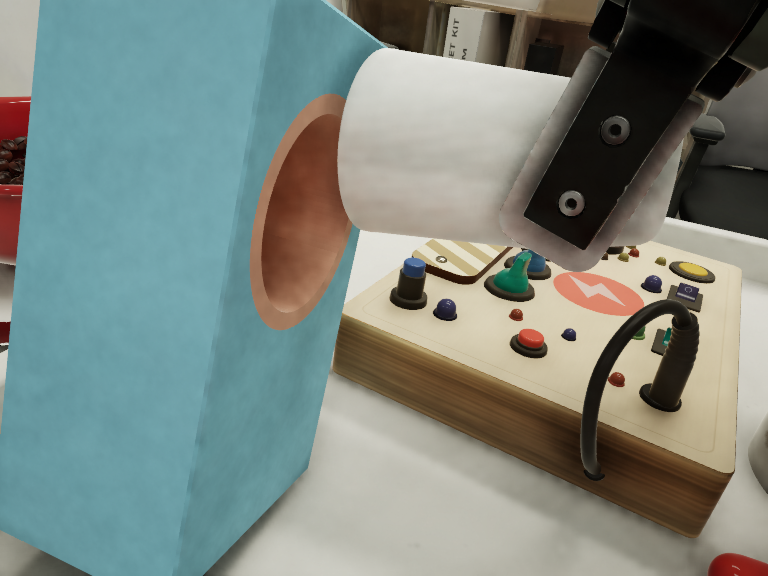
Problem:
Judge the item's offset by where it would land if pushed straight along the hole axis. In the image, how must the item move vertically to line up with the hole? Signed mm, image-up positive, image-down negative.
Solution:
-21.3 mm
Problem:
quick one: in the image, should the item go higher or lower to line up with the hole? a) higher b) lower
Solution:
b
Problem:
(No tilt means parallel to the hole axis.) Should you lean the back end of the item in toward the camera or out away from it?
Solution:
away
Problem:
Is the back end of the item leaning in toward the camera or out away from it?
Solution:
toward
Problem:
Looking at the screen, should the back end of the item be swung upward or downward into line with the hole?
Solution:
downward
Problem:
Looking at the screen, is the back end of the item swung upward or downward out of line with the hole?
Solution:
upward
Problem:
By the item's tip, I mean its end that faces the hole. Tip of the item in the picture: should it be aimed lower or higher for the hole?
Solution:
higher
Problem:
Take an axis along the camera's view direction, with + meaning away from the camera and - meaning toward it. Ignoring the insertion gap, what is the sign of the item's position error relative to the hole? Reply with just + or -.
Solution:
+
